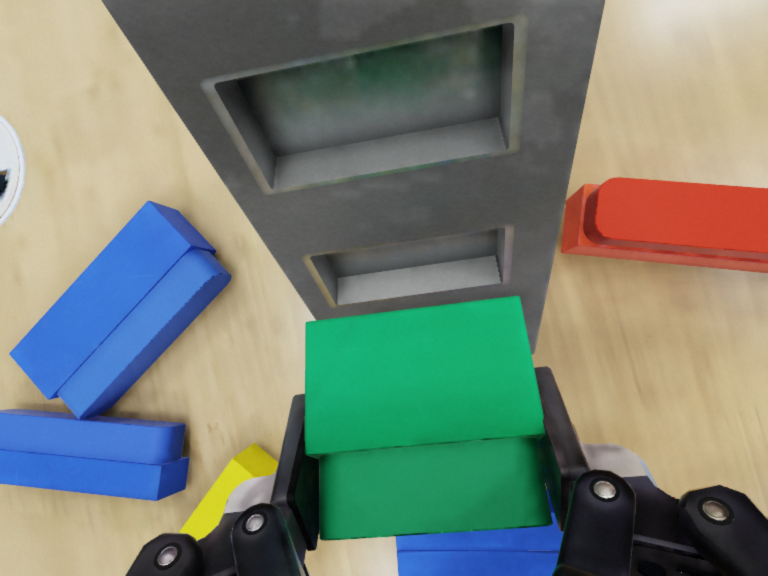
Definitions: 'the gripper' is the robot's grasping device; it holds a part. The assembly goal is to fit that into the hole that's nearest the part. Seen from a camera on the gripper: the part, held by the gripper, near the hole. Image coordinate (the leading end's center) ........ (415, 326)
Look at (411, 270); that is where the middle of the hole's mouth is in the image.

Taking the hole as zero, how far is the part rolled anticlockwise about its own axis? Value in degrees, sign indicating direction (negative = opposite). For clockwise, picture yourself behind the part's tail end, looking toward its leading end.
-1
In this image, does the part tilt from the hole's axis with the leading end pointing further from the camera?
No
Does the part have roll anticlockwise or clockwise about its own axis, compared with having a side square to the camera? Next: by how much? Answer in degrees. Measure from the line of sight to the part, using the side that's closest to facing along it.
Anticlockwise, 4°
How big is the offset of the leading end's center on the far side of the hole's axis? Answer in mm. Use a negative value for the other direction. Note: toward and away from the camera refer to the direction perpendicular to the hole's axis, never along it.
-12.3
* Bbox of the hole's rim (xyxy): [309, 226, 505, 305]
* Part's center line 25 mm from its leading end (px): (422, 406)
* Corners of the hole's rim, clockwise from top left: (309, 256), (505, 226), (502, 282), (336, 305)
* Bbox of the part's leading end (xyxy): [304, 294, 520, 352]
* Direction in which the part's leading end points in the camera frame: [-0.06, -0.90, 0.42]
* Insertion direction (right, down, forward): [-0.05, -0.85, 0.52]
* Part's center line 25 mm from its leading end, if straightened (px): (422, 403)
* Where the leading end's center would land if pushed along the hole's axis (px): (408, 251)
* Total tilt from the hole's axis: 6°
